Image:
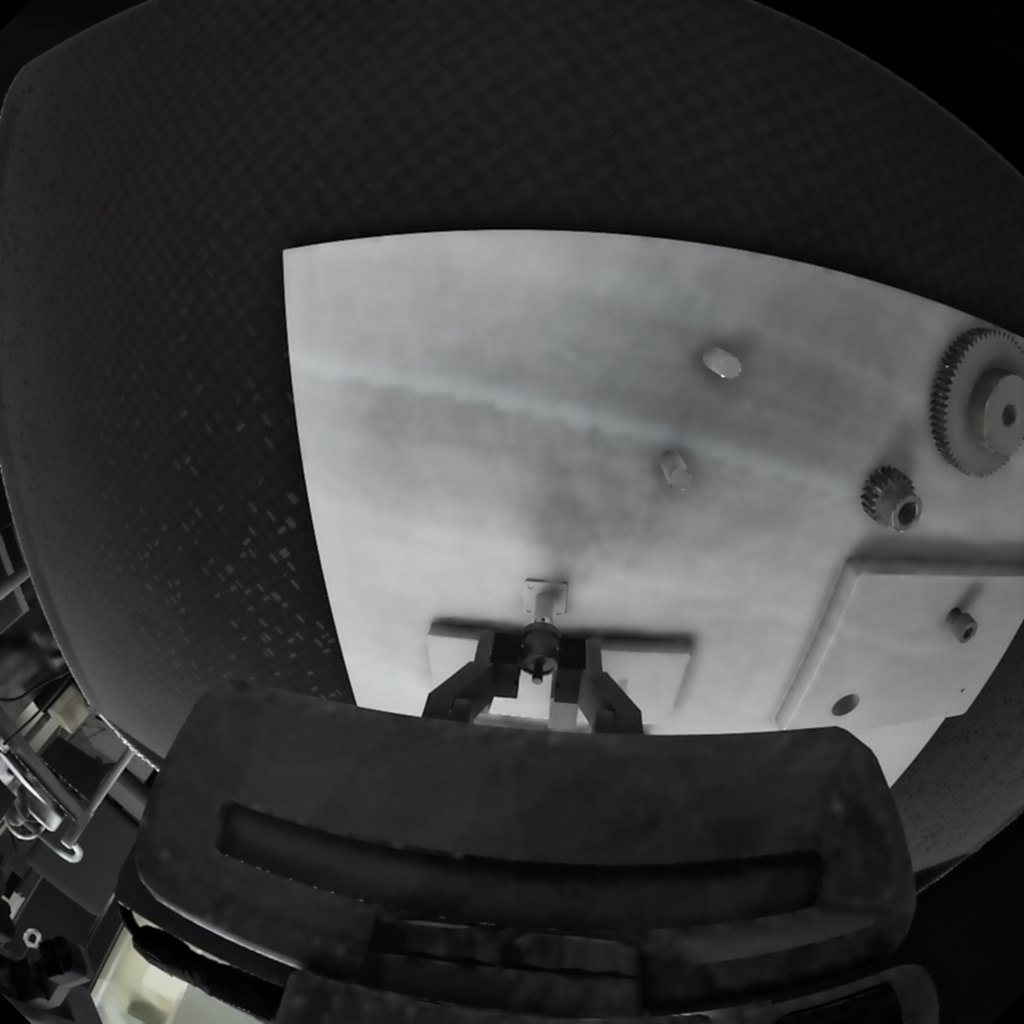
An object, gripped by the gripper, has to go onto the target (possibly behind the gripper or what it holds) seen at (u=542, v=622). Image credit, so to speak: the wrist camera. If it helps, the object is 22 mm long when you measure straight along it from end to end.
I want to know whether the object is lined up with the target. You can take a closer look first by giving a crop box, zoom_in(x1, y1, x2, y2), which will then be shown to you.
zoom_in(480, 570, 600, 690)
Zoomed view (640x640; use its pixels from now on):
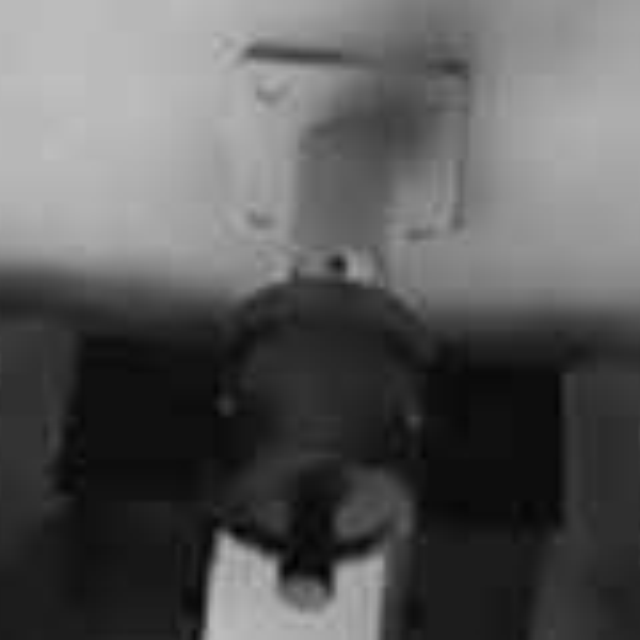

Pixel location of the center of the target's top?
(333, 282)

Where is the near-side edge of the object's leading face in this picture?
(335, 271)

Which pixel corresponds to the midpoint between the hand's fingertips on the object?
(322, 401)

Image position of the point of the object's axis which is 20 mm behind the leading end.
(306, 573)

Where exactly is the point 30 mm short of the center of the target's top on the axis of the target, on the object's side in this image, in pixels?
(299, 577)

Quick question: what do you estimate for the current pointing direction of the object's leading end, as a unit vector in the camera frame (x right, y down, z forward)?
[0.11, -0.55, 0.83]

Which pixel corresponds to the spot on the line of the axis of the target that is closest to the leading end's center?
(323, 368)

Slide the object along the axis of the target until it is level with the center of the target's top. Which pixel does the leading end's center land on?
(336, 257)

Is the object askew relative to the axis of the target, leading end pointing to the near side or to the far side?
Near side

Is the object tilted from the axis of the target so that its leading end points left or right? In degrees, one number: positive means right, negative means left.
-1

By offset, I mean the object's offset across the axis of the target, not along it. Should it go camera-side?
No.

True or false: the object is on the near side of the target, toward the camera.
True
